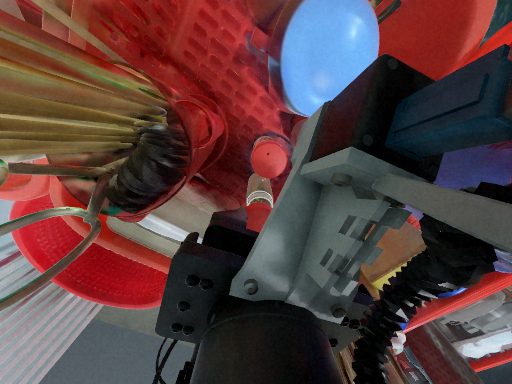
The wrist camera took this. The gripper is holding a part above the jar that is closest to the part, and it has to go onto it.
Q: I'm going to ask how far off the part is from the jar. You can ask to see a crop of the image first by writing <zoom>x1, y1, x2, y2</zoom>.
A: <zoom>220, 180, 320, 280</zoom>
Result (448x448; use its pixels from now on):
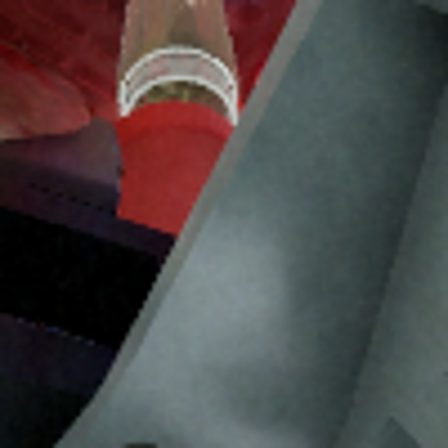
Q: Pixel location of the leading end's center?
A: (171, 179)
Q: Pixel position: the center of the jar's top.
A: (179, 127)
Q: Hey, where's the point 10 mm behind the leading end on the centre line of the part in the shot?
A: (174, 196)
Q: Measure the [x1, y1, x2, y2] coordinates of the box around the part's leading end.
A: [87, 99, 254, 255]
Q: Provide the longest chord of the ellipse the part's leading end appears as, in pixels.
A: 168
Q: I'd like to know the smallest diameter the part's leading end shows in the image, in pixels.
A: 155
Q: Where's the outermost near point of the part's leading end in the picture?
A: (168, 99)
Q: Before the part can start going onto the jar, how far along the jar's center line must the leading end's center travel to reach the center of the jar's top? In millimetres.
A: Unclear at this size: probably 10 to 31 mm. A closer look would help.
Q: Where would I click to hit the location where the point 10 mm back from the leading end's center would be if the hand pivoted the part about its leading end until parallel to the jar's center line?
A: (172, 204)
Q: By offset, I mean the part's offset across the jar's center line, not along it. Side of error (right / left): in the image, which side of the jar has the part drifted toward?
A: Left
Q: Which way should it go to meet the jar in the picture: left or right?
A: Right
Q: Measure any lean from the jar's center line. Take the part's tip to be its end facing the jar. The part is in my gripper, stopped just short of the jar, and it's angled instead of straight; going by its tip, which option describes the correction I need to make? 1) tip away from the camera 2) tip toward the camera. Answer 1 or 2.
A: 2
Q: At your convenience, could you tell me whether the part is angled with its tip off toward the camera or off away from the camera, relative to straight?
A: Away
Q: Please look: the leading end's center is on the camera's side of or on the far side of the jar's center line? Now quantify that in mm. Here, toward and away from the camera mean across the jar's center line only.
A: 1 mm to the camera's side
